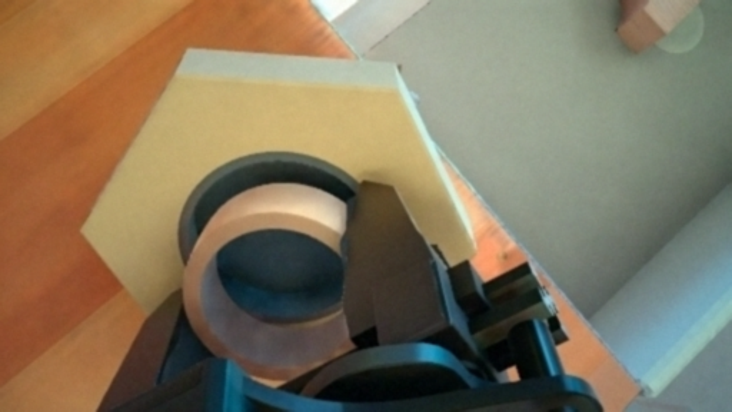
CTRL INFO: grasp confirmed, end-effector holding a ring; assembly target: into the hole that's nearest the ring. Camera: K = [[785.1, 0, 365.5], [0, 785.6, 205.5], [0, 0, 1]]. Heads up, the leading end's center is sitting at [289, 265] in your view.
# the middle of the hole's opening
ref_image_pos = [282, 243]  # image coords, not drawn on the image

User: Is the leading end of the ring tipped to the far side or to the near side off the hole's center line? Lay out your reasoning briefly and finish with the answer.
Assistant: If it were straight, the ring would be seen about 35° from end-on
It's seen about 30° from end-on
Its rear end leans 35 - 30 = 5° to the near side, so its leading end points to the far side
Answer: Far side
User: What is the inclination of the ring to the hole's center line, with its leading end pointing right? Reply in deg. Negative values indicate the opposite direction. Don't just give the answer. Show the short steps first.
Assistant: Leading end at [289, 265]
10 mm back along its center line: [283, 288]
If it were straight, that would be at [286, 293]
The difference has a component of 4.2 px left
At about 4.78 px/mm, that's 4.2 / 4.78 = 0.9 mm
Its rear end leans asin(0.9 / 10) = 5° that way, so its leading end points right
Answer: 5
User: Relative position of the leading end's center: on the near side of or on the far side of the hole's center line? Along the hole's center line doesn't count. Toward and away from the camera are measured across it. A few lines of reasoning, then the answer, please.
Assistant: Leading end at [289, 265], hole at [282, 243]
Gap along the axis ≈ 5.2 mm
Pushed straight in, it lands at [290, 252]
Its miss has a component of 8.3 px to the far side
Scale that way ≈ 3.67 px/mm
Offset = 8.3 / 3.67 = 2.3 mm
Answer: Far side
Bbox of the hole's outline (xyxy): [188, 161, 374, 316]
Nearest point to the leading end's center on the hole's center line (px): [280, 256]
